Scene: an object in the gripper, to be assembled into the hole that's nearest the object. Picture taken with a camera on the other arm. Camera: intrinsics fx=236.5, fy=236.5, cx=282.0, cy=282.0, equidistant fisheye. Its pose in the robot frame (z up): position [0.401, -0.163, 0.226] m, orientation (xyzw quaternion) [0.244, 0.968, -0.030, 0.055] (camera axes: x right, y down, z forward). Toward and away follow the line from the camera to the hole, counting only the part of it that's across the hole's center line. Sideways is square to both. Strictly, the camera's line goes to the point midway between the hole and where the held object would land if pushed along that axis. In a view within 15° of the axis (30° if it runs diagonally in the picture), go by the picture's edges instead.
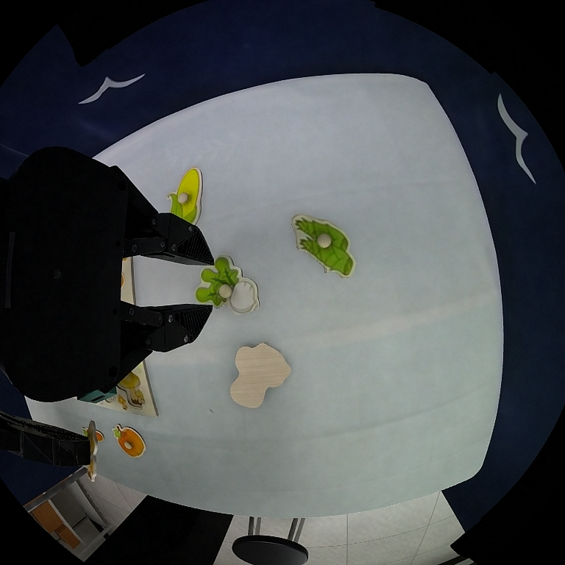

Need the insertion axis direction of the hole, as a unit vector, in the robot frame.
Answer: [0.00, -0.88, -0.48]

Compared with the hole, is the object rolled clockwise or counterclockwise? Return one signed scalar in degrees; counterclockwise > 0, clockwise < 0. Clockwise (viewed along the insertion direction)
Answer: 12

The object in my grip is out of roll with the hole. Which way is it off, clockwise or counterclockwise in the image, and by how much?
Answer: Counterclockwise, by 12°.

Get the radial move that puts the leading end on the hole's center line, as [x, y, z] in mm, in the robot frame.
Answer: [2.9, 6.2, -11.4]

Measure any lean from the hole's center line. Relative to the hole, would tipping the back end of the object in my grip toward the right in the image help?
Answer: Yes

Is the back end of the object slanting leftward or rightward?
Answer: It slants leftward.

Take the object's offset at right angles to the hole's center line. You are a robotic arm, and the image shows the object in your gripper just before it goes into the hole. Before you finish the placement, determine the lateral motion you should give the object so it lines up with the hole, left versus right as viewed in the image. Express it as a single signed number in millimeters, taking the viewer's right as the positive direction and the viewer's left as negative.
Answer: +10.1 mm

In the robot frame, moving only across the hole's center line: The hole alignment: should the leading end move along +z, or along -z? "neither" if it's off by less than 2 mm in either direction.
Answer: -z

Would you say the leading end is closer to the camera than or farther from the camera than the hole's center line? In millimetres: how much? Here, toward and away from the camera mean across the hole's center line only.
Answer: Can't tell exactly from this view: probably between 21.0 mm closer and 1.0 mm closer. I'd look again from closer, or from another side.

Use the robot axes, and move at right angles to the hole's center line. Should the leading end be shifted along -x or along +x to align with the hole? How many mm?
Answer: Can't tell exactly from this view: somewhere between 1.0 mm -x and 10.0 mm +x. I'd look again from closer, or from another side.

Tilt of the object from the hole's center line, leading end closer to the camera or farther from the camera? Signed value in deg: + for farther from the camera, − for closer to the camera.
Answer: 12
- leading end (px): (91, 421)
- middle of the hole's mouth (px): (97, 398)
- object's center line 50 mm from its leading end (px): (92, 465)
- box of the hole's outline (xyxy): [89, 395, 106, 401]
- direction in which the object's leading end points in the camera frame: [-0.37, -0.58, 0.73]
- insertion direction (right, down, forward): [-0.35, -0.76, 0.55]
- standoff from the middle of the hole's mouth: 28.4 mm
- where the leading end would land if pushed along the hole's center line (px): (89, 396)
